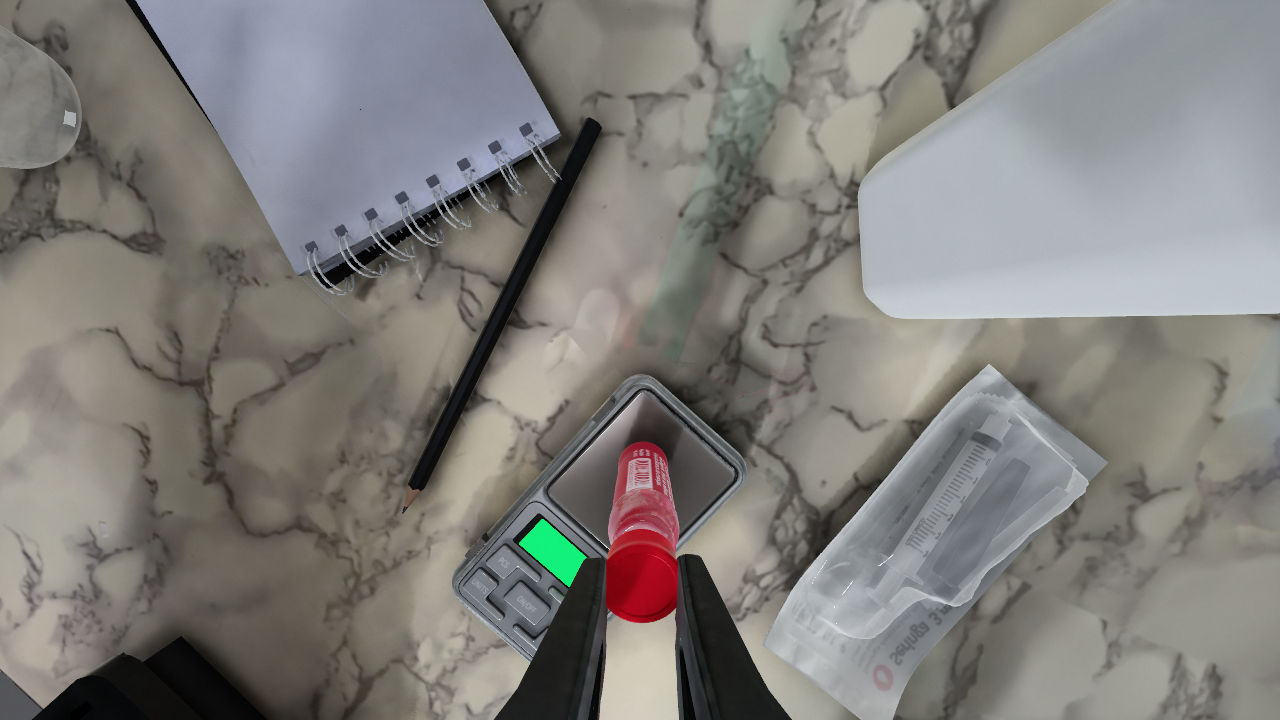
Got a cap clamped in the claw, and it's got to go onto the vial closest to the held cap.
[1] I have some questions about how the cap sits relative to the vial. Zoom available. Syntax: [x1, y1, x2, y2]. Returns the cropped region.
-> [580, 490, 690, 600]
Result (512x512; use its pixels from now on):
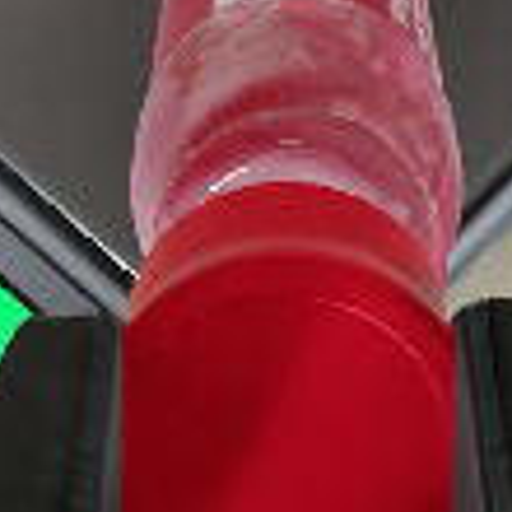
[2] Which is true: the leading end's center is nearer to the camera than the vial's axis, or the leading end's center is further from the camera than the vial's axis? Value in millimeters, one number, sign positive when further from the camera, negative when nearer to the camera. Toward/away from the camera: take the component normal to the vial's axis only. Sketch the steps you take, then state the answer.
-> Leading end at (287, 326), vial at (297, 279)
Gap along the axis ≈ 3.9 mm
Pushed straight on, it lands at (287, 284)
Its miss has a component of 5.2 px further from the camera
Scale that way ≈ 18.35 px/mm
Offset = 5.2 / 18.35 = 0.3 mm
Final answer: 0.3
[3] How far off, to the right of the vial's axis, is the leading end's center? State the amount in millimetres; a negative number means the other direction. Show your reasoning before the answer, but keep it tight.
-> Leading end at (287, 326), vial at (297, 279)
Gap along the axis ≈ 3.9 mm
Pushed straight on, it lands at (287, 284)
Its miss has a component of 10.5 px to the left
Scale that way ≈ 19.26 px/mm
Offset = 10.5 / 19.26 = 0.5 mm
Final answer: -0.5
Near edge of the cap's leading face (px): (286, 176)
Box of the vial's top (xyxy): [147, 136, 447, 422]
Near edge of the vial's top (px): (296, 133)
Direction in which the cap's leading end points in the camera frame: [0.00, -0.15, 0.99]
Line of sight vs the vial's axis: 29°
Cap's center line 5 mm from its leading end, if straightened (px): (287, 385)
